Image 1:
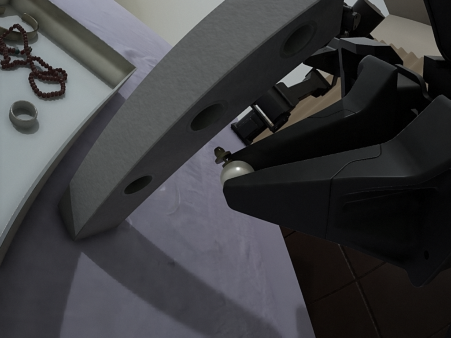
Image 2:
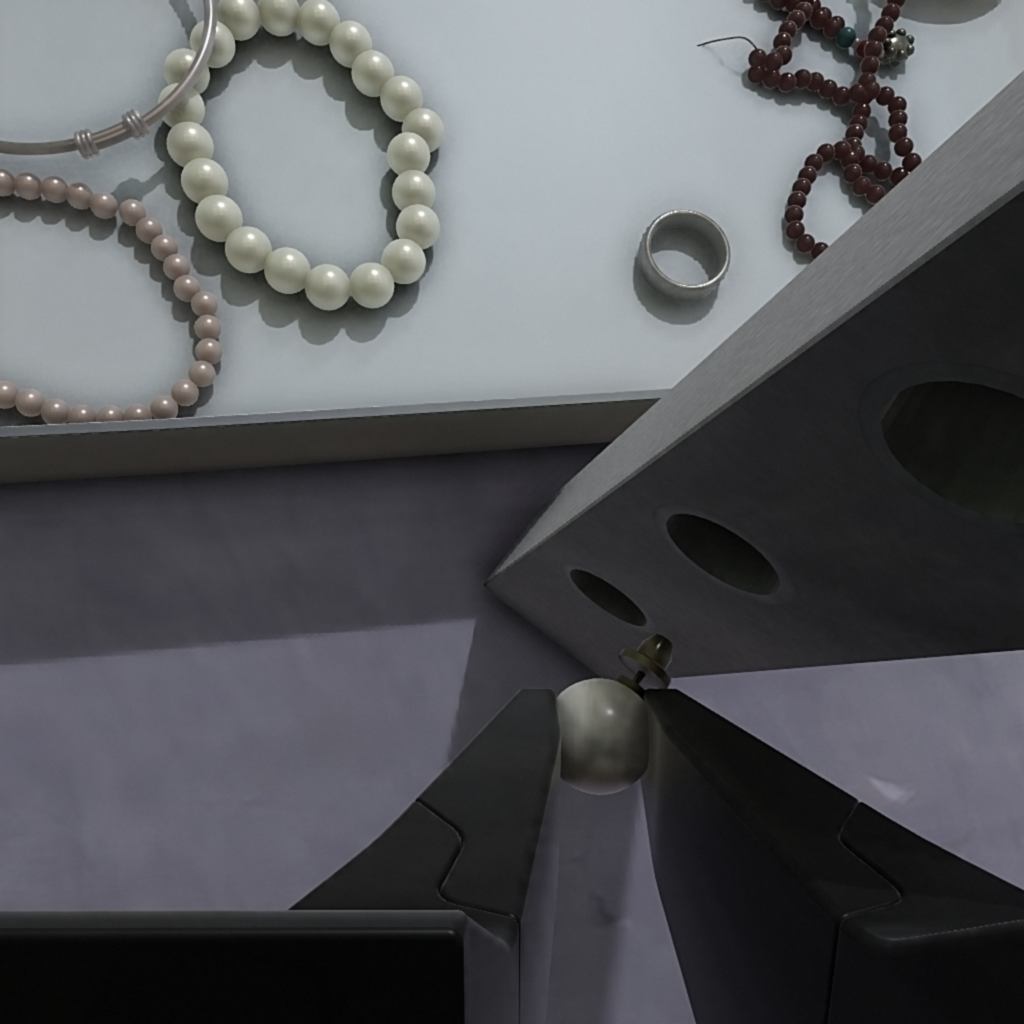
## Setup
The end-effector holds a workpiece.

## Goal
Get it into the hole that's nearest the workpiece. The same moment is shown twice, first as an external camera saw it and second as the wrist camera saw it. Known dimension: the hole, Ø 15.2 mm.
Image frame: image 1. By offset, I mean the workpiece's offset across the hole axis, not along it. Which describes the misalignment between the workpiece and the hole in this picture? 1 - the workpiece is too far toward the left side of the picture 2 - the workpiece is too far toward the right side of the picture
1
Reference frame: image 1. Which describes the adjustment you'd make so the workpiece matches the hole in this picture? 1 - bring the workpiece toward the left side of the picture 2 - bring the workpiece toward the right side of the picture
2
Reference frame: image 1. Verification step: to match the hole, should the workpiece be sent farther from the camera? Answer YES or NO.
NO
